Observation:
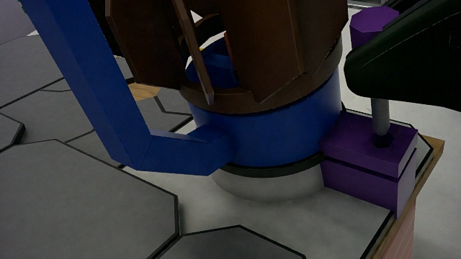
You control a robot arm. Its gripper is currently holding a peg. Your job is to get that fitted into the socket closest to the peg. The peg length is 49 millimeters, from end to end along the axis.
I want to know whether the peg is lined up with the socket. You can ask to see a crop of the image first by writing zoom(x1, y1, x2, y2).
zoom(330, 70, 430, 170)
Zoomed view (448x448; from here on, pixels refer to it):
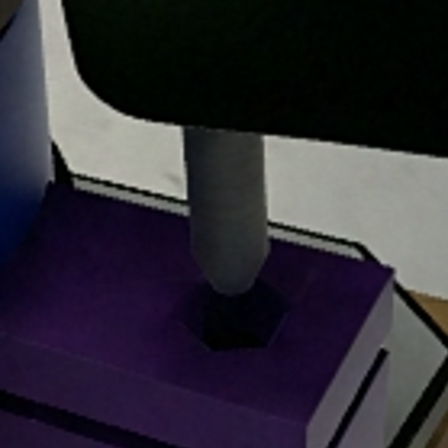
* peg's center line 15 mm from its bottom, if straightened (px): [231, 146]
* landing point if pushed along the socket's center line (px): [232, 312]
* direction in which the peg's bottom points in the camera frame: [0.27, 0.71, 0.65]
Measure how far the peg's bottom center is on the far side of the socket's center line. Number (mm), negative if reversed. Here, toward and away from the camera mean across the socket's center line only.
0
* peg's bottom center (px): [232, 284]
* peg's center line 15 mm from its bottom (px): [223, 148]
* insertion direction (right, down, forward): [0.22, 0.73, 0.65]
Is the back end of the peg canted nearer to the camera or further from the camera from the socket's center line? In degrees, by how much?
nearer, 1°
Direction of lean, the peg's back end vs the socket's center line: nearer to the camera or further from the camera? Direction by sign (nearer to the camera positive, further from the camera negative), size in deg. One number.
1
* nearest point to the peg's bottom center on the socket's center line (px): [233, 282]
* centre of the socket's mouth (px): [233, 310]
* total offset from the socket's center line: 0 mm
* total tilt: 3°
